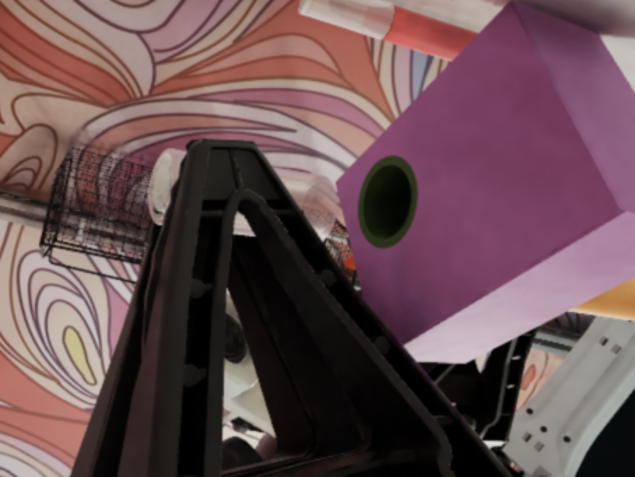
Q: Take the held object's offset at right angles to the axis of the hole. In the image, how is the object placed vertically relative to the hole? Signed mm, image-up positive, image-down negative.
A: -4.2 mm

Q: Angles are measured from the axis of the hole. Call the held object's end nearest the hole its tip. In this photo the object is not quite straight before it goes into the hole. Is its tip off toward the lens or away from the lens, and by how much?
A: Away from the lens, 2°

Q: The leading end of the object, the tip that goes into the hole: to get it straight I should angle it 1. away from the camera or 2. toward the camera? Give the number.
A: 2

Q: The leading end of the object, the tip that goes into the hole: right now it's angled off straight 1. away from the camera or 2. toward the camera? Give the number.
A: 1

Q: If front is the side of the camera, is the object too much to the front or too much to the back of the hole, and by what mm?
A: Too much to the back, 7.8 mm.
